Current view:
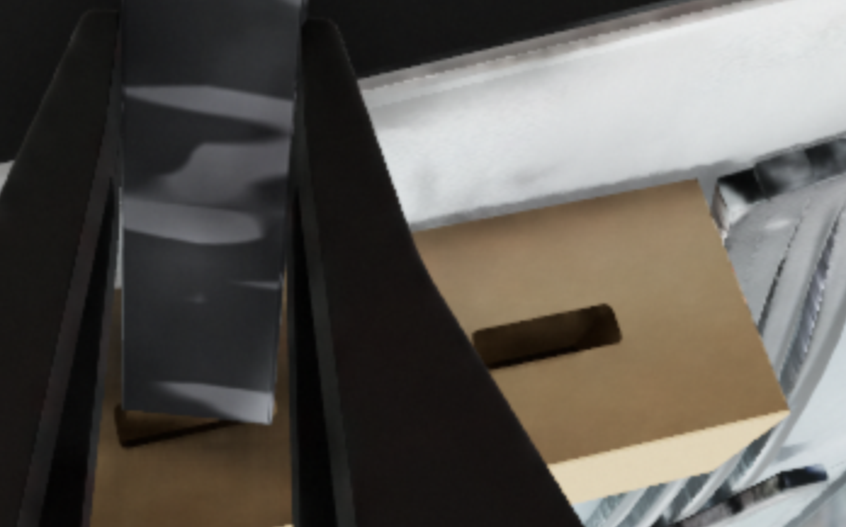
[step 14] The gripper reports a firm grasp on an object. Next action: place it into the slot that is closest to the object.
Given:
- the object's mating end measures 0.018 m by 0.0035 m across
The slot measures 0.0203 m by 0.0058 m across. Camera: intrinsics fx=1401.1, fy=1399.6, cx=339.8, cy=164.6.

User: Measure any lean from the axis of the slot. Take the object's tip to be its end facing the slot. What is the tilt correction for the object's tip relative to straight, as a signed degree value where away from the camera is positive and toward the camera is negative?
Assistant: +23°
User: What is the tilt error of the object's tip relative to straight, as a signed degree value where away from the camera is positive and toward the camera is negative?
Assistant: -23°
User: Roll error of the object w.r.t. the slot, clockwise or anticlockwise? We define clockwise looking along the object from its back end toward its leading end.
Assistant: Clockwise
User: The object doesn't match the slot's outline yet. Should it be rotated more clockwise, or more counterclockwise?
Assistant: It should be rotated more counterclockwise.
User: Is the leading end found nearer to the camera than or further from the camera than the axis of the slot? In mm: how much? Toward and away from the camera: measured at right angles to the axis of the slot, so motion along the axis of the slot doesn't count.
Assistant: Nearer, 2.5 mm
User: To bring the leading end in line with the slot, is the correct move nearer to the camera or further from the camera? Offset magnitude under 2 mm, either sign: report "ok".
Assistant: Further
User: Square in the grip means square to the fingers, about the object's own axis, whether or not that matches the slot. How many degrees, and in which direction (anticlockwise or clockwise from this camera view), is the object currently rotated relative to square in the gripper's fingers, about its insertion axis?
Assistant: 6°, clockwise
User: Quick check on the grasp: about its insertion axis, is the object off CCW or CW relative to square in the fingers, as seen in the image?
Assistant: CW
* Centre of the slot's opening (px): (195, 410)
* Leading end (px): (198, 408)
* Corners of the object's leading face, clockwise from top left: (126, 390), (274, 405), (271, 427), (120, 412)
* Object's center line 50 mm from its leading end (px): (211, 71)
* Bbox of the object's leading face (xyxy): [120, 390, 274, 427]
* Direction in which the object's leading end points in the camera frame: [-0.09, 0.77, 0.63]
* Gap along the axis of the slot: 9.2 mm
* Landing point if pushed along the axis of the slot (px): (196, 430)
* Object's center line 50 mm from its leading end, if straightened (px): (210, 242)
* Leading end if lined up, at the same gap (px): (197, 388)
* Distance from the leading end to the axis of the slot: 2.5 mm
